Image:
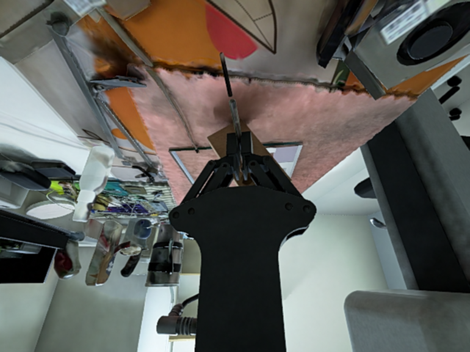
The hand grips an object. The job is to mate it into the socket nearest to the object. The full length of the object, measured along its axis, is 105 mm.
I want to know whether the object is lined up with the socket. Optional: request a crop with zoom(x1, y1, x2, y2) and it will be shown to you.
zoom(210, 120, 310, 220)
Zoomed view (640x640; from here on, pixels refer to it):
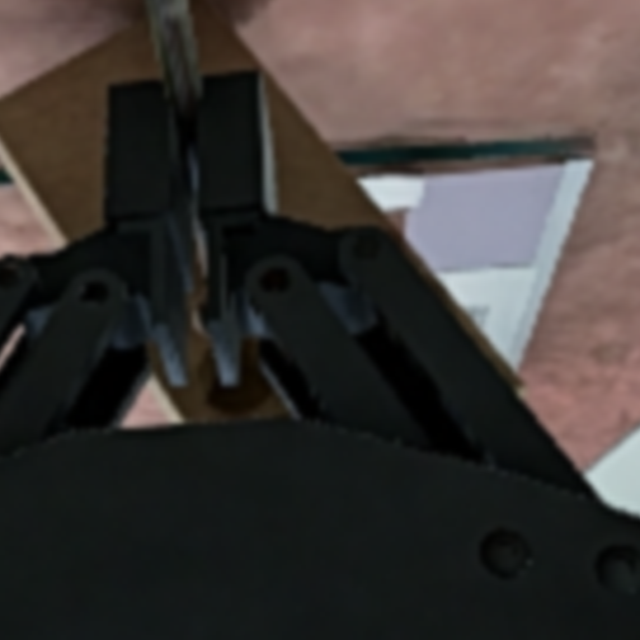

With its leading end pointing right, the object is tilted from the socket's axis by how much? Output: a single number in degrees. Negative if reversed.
0

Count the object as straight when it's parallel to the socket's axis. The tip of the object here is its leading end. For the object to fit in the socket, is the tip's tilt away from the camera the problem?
No

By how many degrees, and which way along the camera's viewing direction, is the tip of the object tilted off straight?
9° toward the camera
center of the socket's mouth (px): [236, 375]
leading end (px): [226, 320]
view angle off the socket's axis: 26 deg
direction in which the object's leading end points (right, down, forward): [0.16, 0.57, 0.80]
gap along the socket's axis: 13.7 mm
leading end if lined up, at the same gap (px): [228, 336]
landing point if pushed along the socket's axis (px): [235, 360]
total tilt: 9 deg
